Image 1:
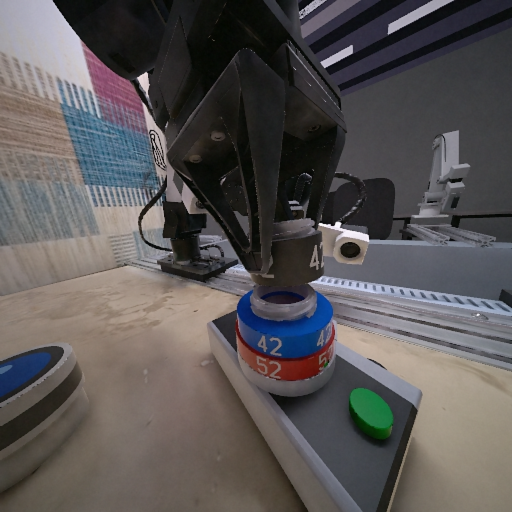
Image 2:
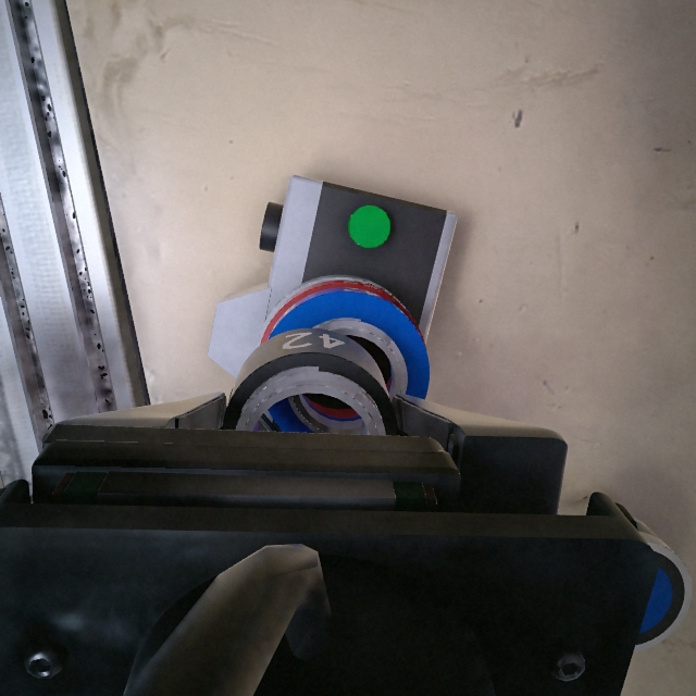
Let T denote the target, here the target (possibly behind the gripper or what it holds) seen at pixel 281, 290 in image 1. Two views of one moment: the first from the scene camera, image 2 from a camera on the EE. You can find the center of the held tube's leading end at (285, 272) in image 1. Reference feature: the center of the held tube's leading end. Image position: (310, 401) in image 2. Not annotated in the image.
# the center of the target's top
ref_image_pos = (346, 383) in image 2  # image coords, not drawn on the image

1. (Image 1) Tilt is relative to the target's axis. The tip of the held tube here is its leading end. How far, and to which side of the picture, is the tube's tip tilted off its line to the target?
5° to the right

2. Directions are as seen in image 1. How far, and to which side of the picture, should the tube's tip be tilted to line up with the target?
5° to the left

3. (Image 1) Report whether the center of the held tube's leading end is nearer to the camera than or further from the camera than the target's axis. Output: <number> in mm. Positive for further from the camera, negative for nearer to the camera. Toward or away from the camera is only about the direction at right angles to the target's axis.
12.4

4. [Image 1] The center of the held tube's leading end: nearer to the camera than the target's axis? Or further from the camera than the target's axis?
further

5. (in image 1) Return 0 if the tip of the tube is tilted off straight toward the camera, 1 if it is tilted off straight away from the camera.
0

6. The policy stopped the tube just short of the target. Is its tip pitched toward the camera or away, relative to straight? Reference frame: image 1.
Its tip is pitched toward the camera.
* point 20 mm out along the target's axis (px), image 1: (280, 260)
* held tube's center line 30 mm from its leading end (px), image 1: (281, 230)
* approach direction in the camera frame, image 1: [0.07, 0.97, 0.25]
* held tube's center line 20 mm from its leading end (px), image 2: (310, 426)
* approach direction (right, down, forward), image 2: [-0.05, -0.21, 0.98]
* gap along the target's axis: 7.2 mm
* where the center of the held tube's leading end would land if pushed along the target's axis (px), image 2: (310, 395)
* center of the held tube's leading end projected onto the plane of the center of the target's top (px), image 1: (286, 282)

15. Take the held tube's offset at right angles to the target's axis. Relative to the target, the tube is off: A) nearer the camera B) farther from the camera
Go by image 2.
B
